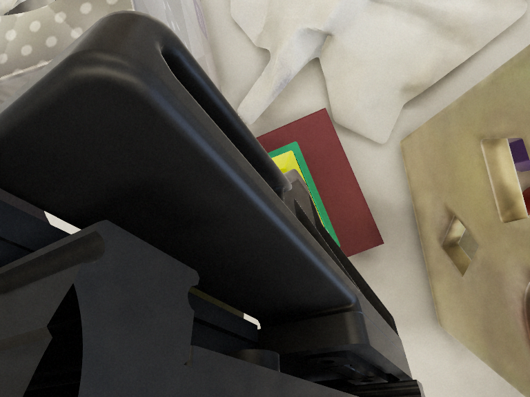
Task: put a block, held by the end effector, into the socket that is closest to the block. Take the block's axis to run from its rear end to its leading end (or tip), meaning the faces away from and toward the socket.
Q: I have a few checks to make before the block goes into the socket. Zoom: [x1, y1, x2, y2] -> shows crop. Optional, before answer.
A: [190, 100, 360, 270]
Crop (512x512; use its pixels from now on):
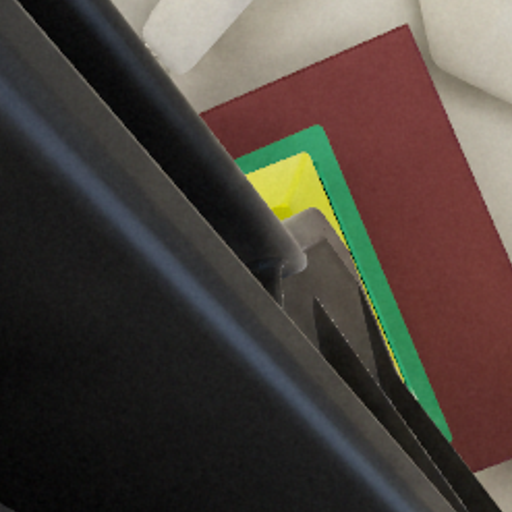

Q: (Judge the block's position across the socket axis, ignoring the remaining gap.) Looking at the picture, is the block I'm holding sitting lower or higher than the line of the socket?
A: lower

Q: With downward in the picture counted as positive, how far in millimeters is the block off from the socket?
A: +1.5 mm

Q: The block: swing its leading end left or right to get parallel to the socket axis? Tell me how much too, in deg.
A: Can't tell exactly from this view: probably between 16° left and 19° right. A closer look or another angle would help.

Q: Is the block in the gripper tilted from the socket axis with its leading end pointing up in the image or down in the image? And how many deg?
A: Can't tell exactly from this view: somewhere between 51° up and 16° up. I'd look again from closer, or from another side.

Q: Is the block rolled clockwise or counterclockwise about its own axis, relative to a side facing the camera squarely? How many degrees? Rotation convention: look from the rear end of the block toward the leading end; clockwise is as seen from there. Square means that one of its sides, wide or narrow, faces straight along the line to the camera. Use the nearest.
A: 36° counterclockwise

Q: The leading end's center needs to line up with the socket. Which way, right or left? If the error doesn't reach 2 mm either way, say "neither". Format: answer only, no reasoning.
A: neither
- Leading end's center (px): (295, 317)
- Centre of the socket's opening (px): (304, 312)
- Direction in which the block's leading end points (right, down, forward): [0.18, -0.41, 0.90]
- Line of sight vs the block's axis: 26°
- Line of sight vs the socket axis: 3°

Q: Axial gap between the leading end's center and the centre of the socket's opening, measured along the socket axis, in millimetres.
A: Hard to tell when looking along the axis: probably 14 to 34 mm. A look from the side would help.
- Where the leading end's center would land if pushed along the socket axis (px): (301, 319)
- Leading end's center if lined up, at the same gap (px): (298, 309)
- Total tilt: 27°
